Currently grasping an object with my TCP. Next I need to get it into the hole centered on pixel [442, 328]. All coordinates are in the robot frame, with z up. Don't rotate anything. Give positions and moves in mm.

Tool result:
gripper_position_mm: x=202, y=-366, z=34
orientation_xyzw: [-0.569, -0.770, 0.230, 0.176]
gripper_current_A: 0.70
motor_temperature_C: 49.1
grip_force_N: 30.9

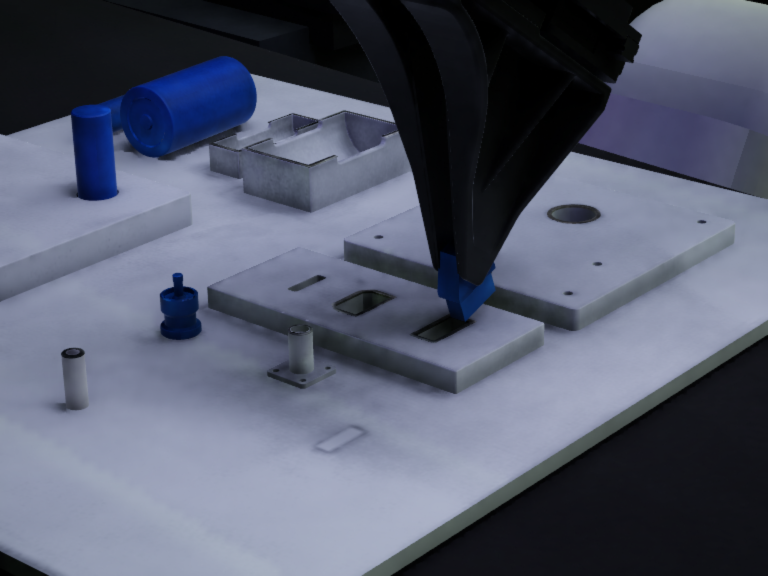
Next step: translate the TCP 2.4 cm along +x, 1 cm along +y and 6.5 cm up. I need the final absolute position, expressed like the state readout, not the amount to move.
x=226, y=-356, z=99
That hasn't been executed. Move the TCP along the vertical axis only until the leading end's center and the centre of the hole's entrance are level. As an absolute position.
x=202, y=-366, z=29
